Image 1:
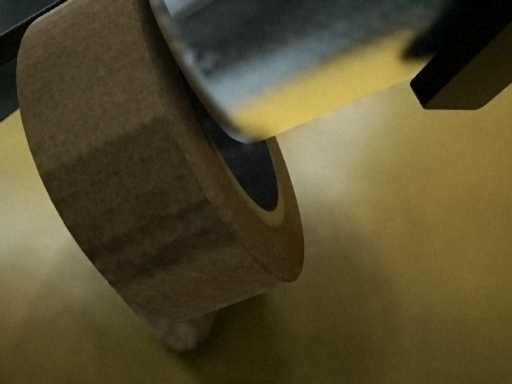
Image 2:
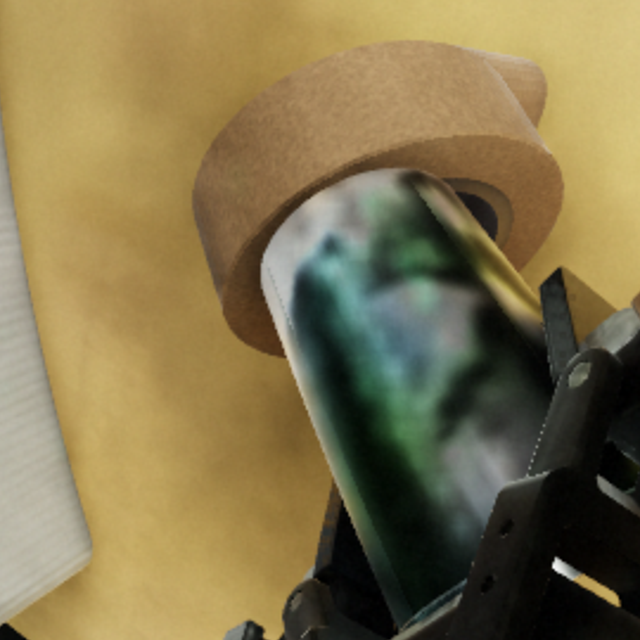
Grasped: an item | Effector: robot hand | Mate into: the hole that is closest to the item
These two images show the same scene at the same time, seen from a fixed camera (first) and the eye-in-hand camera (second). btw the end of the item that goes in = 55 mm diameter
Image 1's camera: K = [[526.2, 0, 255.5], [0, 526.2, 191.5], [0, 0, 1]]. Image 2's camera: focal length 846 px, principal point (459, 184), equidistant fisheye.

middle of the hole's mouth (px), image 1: (235, 120)
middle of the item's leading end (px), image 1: (195, 58)
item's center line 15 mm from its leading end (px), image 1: (247, 29)
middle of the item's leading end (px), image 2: (355, 235)
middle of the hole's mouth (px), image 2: (401, 262)
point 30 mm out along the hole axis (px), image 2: (445, 356)
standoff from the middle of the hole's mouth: 2 mm
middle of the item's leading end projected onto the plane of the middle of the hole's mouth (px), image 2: (352, 229)
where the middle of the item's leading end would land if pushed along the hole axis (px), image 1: (189, 62)
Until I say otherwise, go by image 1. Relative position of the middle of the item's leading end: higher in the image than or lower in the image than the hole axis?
higher
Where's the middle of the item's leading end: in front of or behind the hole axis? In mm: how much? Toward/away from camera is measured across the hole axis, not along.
in front, 17 mm
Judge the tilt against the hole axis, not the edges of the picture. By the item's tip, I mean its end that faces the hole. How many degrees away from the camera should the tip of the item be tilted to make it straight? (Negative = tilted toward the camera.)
3°
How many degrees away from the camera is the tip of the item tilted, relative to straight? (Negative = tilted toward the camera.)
-3°
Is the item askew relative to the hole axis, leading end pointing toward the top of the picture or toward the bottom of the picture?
down
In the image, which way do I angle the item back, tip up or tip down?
Tip up
